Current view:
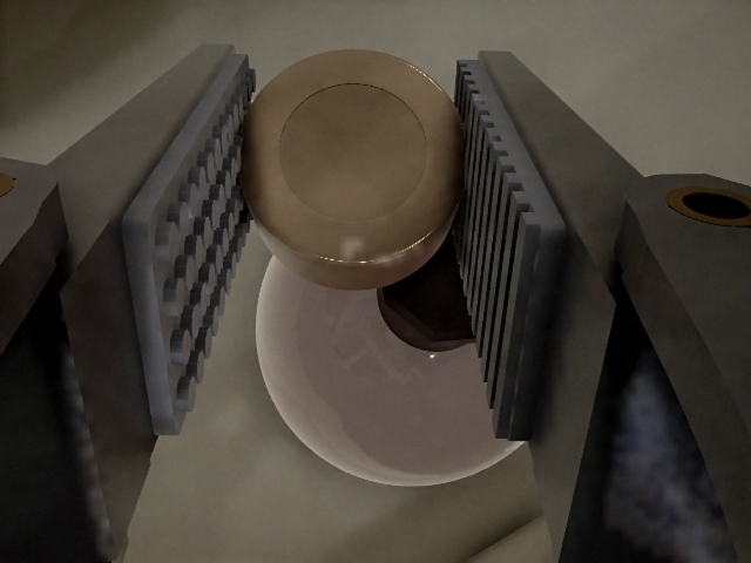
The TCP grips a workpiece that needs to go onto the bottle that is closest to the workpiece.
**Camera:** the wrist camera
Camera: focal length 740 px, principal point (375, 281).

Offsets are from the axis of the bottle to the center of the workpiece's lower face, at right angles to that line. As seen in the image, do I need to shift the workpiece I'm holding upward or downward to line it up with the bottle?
downward
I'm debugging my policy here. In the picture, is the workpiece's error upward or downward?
Upward
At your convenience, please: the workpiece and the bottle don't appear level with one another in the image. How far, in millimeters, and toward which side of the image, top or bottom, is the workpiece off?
Toward the top, 9 mm
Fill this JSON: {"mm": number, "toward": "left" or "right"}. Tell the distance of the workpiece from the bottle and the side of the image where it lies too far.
{"mm": 15, "toward": "left"}
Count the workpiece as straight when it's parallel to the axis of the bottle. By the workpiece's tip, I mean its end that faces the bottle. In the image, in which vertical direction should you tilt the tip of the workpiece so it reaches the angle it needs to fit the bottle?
Up
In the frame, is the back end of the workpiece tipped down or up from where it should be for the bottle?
up
